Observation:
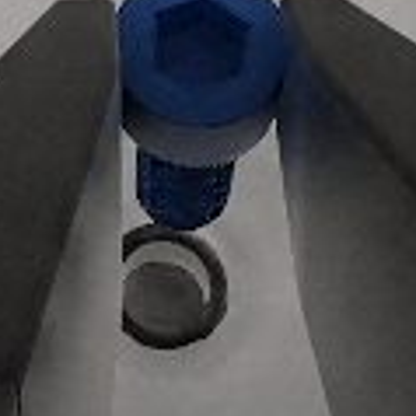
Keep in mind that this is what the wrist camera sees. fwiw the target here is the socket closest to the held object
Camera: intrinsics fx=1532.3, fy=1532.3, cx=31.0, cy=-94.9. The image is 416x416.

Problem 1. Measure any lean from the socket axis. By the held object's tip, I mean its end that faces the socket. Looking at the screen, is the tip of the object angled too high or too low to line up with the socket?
Too low
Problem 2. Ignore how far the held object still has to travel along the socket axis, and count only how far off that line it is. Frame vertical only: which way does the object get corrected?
Toward the bottom
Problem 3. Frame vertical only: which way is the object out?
Toward the top
